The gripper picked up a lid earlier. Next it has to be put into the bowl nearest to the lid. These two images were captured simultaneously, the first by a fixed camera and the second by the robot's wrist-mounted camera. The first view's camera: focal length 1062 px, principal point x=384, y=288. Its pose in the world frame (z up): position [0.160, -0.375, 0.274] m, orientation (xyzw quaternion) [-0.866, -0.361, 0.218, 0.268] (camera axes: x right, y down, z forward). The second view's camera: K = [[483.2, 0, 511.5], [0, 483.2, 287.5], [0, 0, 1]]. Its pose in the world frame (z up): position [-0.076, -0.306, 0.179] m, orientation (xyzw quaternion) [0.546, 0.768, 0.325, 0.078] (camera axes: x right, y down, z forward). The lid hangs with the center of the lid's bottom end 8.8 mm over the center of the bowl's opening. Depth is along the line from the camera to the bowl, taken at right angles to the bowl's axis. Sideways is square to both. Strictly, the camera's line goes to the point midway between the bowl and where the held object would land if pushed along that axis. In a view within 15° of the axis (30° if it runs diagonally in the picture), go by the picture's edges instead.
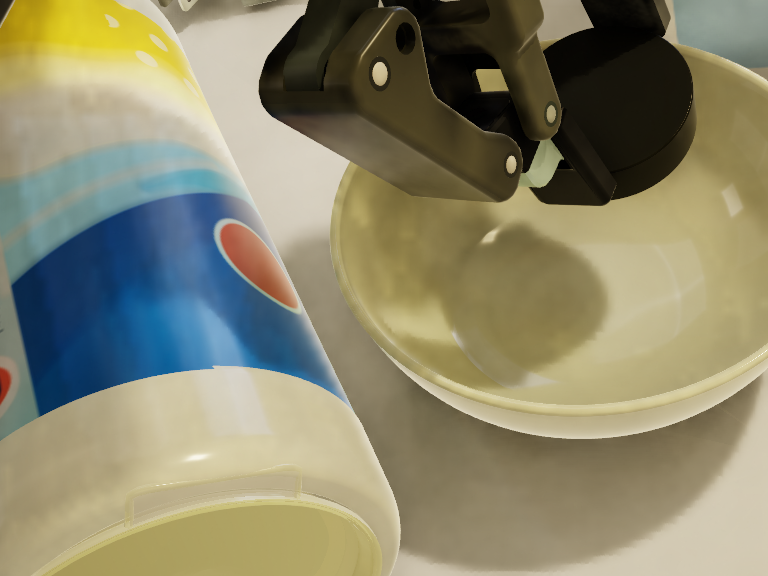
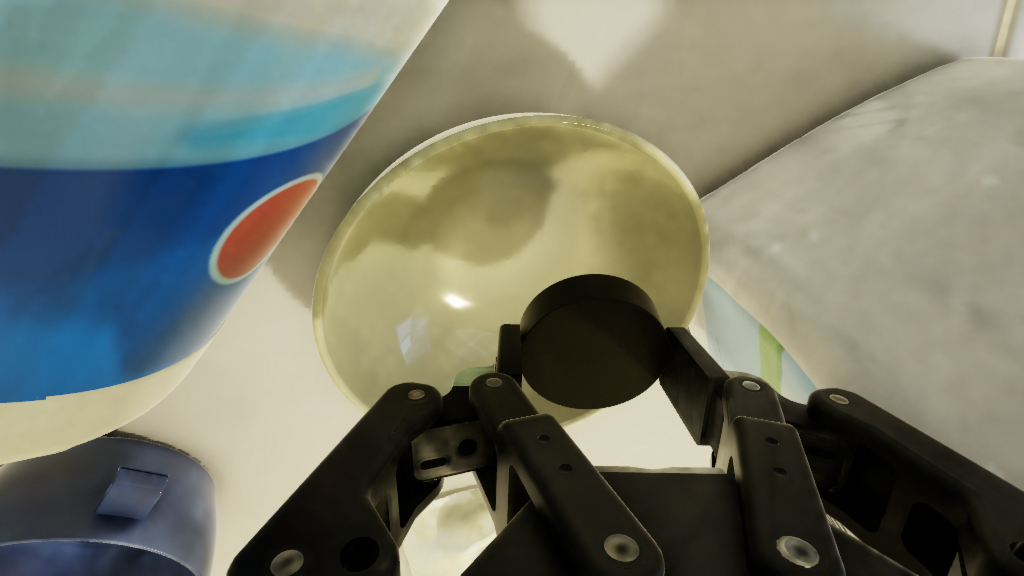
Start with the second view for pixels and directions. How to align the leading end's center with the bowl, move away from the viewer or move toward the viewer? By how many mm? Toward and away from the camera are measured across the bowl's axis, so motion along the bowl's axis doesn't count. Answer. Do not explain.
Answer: toward, 10.2 mm
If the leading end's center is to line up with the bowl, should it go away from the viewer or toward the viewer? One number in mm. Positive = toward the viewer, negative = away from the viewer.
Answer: 10.2
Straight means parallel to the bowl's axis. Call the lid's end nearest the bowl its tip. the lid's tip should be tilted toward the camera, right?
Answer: yes
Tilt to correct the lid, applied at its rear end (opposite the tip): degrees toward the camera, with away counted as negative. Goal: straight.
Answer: -8°
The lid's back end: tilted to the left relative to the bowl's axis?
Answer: yes
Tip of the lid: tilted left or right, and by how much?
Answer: Right by 12°
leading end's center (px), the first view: x=606, y=126
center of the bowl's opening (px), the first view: x=575, y=198
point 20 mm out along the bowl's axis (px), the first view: x=571, y=146
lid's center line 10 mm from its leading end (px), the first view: x=601, y=106
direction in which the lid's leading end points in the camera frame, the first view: [0.32, 0.43, 0.84]
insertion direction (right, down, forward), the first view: [0.18, 0.62, 0.76]
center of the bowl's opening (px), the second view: x=525, y=318
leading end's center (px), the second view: x=588, y=331
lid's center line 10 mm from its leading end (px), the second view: x=592, y=350
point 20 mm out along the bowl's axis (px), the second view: x=541, y=358
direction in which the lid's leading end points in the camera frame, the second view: [0.00, -0.57, 0.82]
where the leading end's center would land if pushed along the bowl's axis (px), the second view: x=579, y=315
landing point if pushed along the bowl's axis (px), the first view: x=607, y=149
